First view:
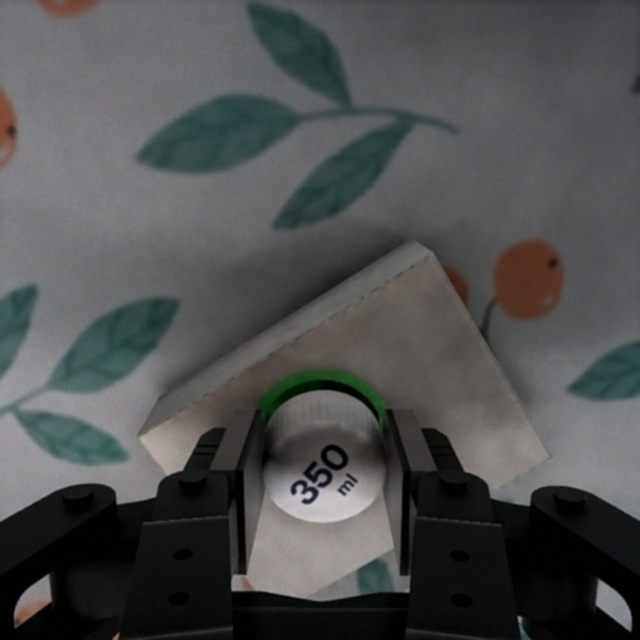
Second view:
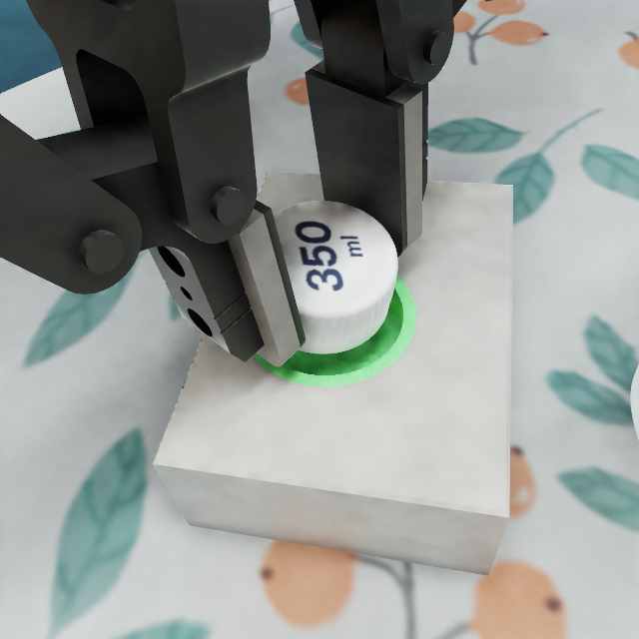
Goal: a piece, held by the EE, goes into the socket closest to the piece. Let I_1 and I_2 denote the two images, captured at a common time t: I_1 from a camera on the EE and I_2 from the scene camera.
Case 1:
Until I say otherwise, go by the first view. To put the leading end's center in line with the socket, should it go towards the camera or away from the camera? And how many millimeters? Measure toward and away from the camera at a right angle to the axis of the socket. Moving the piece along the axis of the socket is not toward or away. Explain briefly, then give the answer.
The first view: leading end at (322, 439), socket at (321, 438)
The second view: leading end at (320, 294), socket at (329, 314)
Let g be the gap along the axis, d the offset away from the first view's camera, and s the offset to the right in the first view
s ≈ 0.2 mm
In the first view it looks 0.3 mm out along the axis: 0.41 g + 0.91 d = 0.3
In the second view it looks 4.4 mm out along the axis: 0.65 g - 0.51 d + 0.56 s = 4.4
Solving: g = 5.1 mm, d = -2.0 mm
Answer: away, 2.0 mm
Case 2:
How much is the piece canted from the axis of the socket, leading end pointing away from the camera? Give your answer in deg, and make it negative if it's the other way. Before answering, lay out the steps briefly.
If it were straight, the piece would be seen about 25° from end-on
It's seen about 35° from end-on
Its rear end leans 35 - 25 = 10° away from the camera, so its leading end points towards the camera
Answer: -10
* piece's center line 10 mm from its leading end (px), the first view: (324, 464)
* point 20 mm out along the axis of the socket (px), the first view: (324, 474)
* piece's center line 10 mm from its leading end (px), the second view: (323, 266)
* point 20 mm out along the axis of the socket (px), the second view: (321, 248)
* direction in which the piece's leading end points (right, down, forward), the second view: [-0.06, 0.54, 0.84]
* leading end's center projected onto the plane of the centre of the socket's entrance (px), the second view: (322, 310)
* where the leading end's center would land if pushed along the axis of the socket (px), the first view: (321, 431)
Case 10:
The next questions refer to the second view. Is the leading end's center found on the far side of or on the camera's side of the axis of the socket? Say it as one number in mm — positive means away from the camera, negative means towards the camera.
1.5
